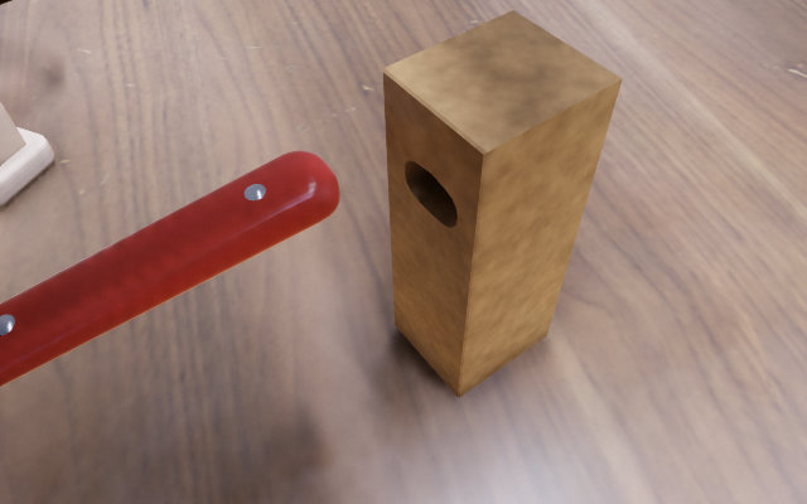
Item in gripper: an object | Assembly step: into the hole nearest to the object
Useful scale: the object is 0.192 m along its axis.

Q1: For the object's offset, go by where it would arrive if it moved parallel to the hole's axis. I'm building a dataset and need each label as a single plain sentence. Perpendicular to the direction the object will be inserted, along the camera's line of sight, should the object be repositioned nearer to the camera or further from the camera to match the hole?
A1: It should be repositioned nearer to the camera.
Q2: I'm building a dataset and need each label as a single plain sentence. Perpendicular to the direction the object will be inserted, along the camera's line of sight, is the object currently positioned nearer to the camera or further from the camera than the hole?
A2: It is positioned further from the camera.
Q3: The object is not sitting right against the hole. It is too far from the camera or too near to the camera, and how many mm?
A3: Too far from the camera, by 2.9 mm.
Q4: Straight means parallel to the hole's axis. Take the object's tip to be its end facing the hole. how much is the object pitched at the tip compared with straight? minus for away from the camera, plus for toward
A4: +4°
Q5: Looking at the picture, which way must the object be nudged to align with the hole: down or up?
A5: Down
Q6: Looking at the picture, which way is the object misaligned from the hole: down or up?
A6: Up
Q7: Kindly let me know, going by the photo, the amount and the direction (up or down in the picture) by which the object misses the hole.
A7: Up, 13.7 mm
